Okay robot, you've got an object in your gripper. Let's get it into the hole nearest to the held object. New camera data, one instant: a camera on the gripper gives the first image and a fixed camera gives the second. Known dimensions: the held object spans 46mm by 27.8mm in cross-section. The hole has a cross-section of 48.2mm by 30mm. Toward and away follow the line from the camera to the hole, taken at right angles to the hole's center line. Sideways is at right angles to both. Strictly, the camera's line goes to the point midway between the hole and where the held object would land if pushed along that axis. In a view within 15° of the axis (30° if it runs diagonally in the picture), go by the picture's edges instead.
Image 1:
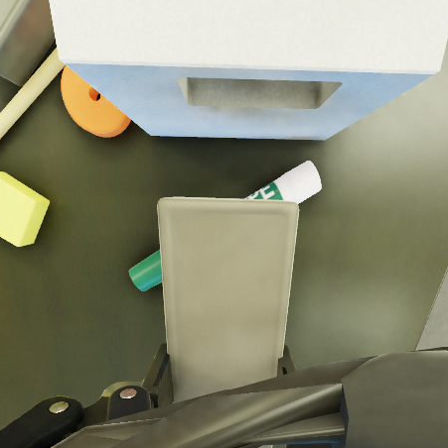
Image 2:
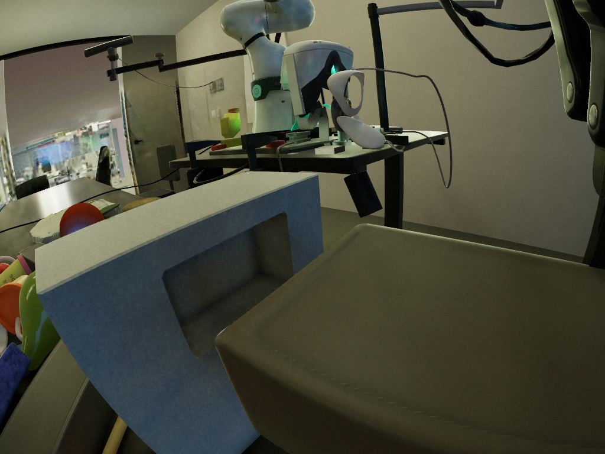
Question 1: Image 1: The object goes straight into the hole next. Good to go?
Not yet. Move the object 8.3 mm right and 5.4 mm farther from the camera. Then guide it straight in.

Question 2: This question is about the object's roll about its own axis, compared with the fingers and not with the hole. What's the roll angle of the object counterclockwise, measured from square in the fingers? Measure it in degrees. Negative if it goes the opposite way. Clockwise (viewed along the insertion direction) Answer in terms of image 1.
1
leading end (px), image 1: (229, 198)
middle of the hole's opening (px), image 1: (256, 95)
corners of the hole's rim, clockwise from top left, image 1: (176, 77), (344, 82), (317, 109), (188, 105)
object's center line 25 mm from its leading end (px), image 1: (227, 269)
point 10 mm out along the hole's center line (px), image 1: (254, 131)
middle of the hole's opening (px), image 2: (242, 281)
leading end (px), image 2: (309, 318)
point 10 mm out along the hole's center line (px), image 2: (266, 290)
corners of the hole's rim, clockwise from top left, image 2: (159, 273), (286, 210), (294, 284), (195, 360)
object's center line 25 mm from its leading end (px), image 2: (424, 358)
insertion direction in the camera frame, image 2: [-0.81, -0.15, 0.57]
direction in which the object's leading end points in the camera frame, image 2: [-0.80, -0.16, 0.57]
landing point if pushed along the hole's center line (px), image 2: (217, 279)
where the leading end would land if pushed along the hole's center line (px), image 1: (230, 89)
